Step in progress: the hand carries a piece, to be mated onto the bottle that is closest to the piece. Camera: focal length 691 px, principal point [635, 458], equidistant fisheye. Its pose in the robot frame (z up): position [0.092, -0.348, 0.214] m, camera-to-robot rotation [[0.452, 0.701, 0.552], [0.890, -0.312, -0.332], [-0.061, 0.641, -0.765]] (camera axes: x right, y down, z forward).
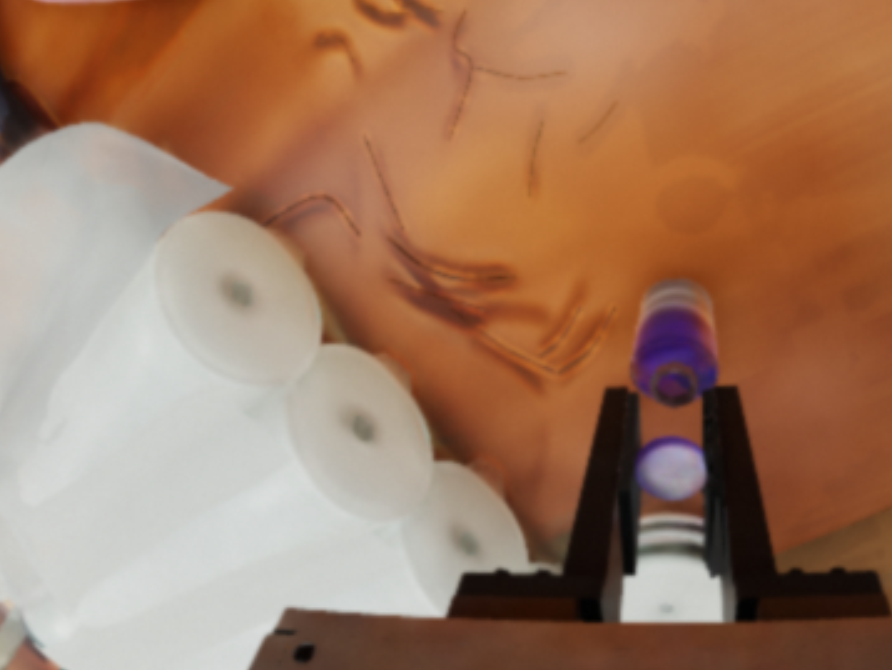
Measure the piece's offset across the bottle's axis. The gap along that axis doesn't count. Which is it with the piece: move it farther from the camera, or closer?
Move it closer to the camera, 4.6 mm.
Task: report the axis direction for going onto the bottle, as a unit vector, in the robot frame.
[0.00, 0.00, -1.00]
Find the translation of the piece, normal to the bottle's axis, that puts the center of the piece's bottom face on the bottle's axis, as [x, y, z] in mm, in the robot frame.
[-4.1, 2.1, 0.0]
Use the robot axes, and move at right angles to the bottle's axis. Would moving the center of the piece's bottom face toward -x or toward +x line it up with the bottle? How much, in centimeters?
-x, 0.41 cm
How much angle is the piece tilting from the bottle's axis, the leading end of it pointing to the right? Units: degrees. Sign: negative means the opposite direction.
-1
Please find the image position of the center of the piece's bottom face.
[671, 460]
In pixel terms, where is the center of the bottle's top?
[673, 388]
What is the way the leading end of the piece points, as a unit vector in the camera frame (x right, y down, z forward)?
[0.05, -0.56, 0.83]
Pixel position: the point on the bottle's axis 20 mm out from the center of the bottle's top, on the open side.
[672, 432]
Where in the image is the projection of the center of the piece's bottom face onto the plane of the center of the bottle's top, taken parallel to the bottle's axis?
[673, 402]
